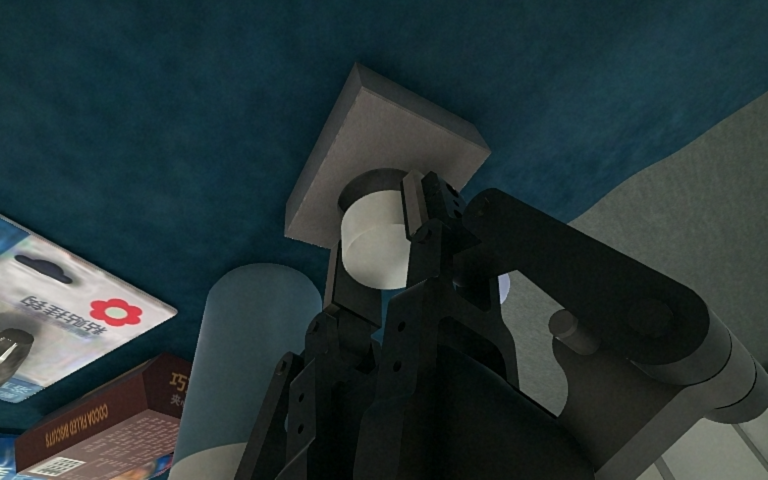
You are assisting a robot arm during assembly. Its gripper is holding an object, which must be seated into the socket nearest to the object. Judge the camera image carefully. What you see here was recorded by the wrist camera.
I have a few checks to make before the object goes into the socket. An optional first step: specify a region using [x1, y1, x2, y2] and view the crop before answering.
[250, 100, 440, 290]
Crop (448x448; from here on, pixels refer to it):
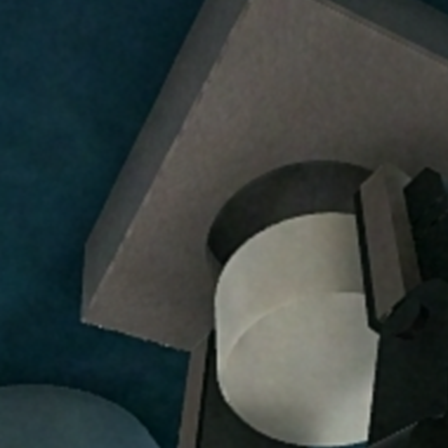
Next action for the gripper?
Swing the object's rear end 3 deg right, pivoting on its leading end. Move the object 2.2 mm to the far side. Then push it straight in.
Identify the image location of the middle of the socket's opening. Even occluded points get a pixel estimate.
(312, 251)
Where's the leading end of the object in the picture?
(323, 300)
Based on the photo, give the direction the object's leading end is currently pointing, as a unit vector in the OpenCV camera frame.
[-0.09, -0.69, 0.72]
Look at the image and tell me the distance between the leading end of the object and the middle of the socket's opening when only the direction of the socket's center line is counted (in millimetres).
15.9 mm
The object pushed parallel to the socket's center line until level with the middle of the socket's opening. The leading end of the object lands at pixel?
(310, 242)
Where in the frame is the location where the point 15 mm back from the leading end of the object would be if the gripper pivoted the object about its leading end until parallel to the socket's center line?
(337, 364)
